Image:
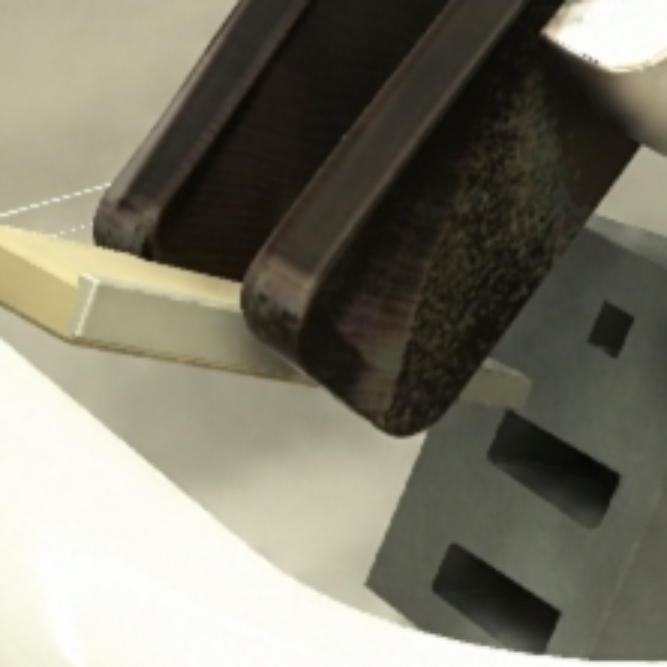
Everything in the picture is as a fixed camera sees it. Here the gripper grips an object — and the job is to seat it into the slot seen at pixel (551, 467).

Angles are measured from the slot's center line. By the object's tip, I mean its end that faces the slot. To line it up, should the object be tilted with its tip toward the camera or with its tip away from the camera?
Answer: Tilt it 8° with its tip toward the camera.
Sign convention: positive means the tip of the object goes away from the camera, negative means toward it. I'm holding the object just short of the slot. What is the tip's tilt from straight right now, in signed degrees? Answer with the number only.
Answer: 8
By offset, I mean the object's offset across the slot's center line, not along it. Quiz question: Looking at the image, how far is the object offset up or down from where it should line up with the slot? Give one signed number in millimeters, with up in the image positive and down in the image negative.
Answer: +7.5 mm
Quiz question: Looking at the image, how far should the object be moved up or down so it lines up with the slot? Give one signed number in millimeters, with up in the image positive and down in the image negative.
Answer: -7.5 mm
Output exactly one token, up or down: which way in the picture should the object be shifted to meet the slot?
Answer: down
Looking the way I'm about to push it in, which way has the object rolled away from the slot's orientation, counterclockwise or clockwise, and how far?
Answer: Counterclockwise, 3°.
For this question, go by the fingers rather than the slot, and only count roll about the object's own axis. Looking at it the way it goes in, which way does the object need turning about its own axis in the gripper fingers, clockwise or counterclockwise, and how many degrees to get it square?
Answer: 3° clockwise
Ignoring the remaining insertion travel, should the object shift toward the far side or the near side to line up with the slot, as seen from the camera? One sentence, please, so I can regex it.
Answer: It should shift toward the near side.
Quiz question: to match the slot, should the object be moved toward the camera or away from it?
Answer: Toward it
